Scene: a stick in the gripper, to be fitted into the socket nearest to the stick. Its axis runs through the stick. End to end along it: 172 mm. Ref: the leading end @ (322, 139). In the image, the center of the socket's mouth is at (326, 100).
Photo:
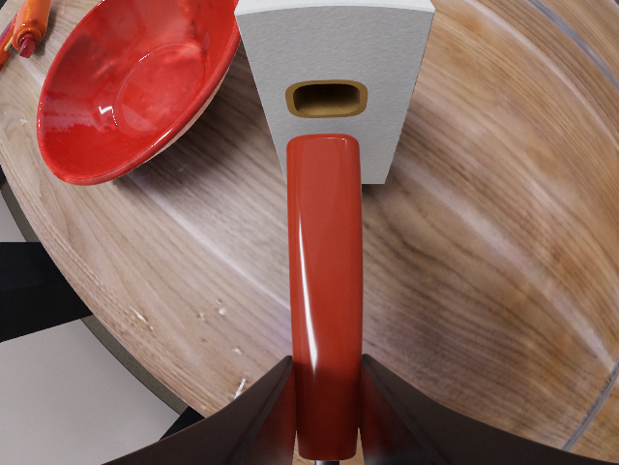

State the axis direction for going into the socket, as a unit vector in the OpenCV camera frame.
[0.01, -0.95, 0.31]
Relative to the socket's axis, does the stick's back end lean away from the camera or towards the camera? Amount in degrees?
6° away
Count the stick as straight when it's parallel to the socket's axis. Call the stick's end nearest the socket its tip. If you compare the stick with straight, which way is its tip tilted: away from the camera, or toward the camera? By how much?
Toward the camera, 6 degrees
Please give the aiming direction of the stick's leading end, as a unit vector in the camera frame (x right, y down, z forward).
[-0.01, -0.98, 0.21]
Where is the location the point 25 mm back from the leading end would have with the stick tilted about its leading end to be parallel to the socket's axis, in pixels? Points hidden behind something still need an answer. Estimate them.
(324, 221)
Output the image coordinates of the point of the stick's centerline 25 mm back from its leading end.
(325, 224)
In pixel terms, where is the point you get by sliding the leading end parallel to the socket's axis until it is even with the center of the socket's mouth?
(321, 100)
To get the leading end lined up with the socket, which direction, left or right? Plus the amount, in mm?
2 mm right
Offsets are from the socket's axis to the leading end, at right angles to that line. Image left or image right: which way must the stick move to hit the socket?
Image right
